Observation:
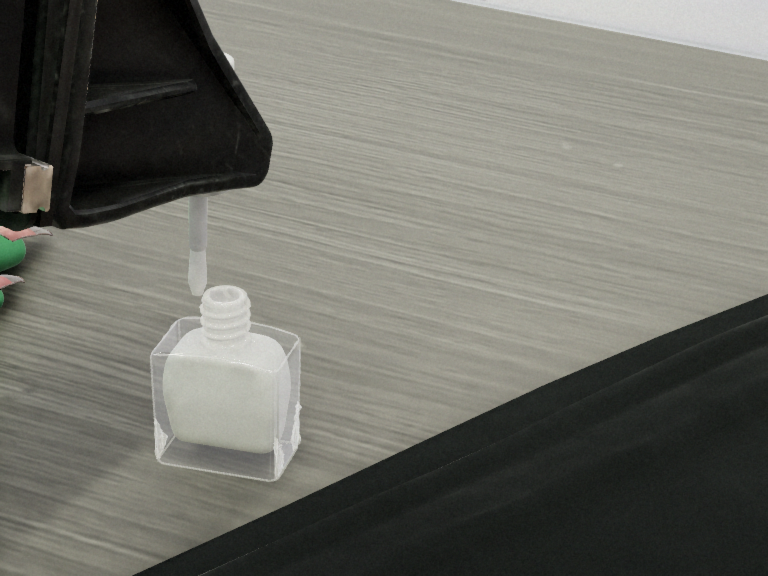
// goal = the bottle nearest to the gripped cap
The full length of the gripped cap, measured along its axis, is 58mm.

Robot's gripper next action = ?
Swing the gripped cap's tail end 4.0° closer to the camera, pivoting on its bottom. Shift the gripped cap 0.6 cm right and 0.1 cm farther from the camera. Then push it straight in.
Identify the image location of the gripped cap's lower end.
[197, 294]
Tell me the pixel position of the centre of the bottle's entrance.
[224, 294]
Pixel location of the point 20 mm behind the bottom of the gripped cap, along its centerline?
[198, 214]
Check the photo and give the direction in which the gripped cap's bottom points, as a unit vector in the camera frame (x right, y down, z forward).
[-0.04, 0.92, 0.39]
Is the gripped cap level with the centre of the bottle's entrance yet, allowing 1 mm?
yes
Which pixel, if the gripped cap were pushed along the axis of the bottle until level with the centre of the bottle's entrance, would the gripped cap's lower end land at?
[197, 297]
